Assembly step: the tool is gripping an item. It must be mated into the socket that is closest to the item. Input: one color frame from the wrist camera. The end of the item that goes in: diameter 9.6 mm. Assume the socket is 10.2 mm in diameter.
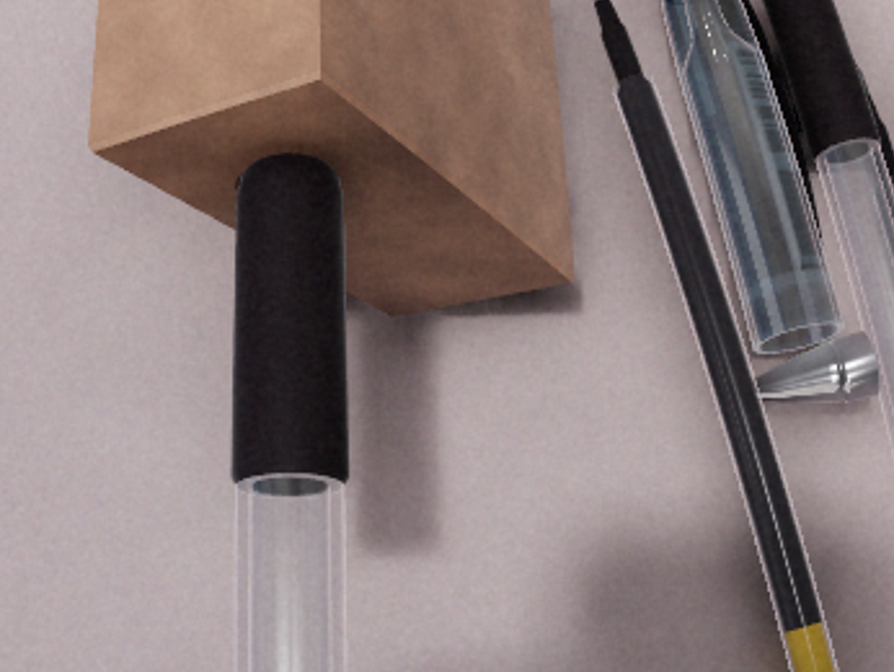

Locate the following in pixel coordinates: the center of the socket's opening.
(290, 185)
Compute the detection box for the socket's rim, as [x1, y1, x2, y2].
[235, 162, 344, 207]
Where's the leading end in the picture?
(290, 173)
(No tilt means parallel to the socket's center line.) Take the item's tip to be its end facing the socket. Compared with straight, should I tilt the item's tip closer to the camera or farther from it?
Closer to the camera.
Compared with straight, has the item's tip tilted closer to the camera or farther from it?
Farther from the camera.
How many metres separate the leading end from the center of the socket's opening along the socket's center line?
0.0011 m
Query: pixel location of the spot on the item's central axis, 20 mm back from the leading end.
(289, 385)
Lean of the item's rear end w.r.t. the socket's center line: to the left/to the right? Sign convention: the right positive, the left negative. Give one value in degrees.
0
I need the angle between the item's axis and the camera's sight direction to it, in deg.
62°
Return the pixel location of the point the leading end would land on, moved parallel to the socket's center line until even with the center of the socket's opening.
(290, 163)
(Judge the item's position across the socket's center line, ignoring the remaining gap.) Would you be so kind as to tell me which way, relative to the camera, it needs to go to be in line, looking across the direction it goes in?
Away from the camera
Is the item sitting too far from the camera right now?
No
